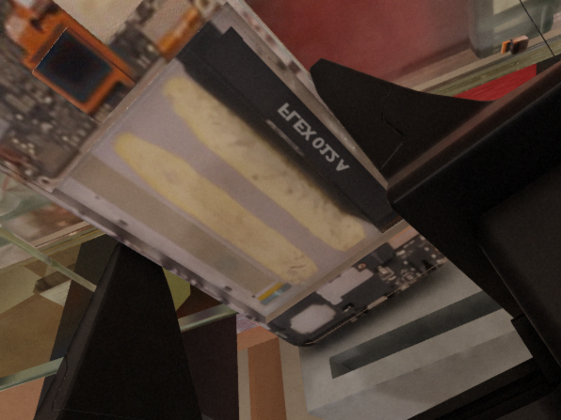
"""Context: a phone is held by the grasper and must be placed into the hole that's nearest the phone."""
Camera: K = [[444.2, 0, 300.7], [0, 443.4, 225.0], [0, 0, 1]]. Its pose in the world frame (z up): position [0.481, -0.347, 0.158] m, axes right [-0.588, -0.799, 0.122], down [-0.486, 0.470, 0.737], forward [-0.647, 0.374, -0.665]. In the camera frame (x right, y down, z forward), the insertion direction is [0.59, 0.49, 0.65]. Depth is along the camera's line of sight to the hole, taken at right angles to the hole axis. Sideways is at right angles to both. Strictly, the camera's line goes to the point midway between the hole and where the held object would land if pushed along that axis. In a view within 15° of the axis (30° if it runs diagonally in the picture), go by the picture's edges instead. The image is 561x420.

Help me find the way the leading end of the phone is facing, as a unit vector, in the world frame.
[-0.99, -0.08, 0.13]

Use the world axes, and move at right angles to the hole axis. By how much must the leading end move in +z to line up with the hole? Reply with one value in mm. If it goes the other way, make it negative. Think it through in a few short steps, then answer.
Move down in the image ≈ -0.1 mm, along [0.00, 0.85, 0.52]
Move away from the camera ≈ -14.5 mm, along [0.00, 0.52, -0.85]
z: -0.1 × 0.52 + -14.5 × -0.85 = 12.3 mm
Answer: 12.3

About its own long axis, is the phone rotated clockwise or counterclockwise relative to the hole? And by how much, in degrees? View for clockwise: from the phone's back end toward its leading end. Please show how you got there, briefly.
Across its leading end, its midline runs from (310, 341) to (452, 251)
Matched to the hole, that would run from (310, 335) to (455, 257)
So it's rolled about 5° counterclockwise
Answer: counterclockwise, 5 degrees

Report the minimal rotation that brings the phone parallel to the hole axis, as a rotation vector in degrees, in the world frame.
[0, -8, -5]

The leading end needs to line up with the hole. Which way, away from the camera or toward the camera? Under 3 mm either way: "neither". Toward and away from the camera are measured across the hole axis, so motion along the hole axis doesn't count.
toward

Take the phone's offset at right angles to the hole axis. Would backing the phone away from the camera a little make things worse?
Yes

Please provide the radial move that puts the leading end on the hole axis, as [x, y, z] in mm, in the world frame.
[0.0, -7.7, 12.3]

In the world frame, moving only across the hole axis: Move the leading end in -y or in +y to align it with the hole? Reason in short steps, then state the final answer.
Move down in the image ≈ -0.1 mm, along [0.00, 0.85, 0.52]
Move away from the camera ≈ -14.5 mm, along [0.00, 0.52, -0.85]
y: -0.1 × 0.85 + -14.5 × 0.52 = -7.6 mm
Answer: -y

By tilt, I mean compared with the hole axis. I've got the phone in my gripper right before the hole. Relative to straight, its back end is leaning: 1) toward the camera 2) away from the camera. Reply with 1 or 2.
2

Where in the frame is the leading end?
(376, 299)

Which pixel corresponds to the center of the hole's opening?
(417, 331)

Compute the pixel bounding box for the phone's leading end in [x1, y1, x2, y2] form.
[309, 245, 456, 348]

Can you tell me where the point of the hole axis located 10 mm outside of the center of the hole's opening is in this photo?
(404, 320)

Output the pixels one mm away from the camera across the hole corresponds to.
2.7

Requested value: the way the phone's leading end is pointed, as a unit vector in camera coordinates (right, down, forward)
[0.66, 0.54, 0.52]

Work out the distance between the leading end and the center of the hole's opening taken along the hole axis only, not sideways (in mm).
8.3 mm

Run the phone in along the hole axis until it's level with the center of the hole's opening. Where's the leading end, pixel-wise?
(387, 308)

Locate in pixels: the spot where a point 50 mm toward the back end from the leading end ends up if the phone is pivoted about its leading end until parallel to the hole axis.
(289, 231)
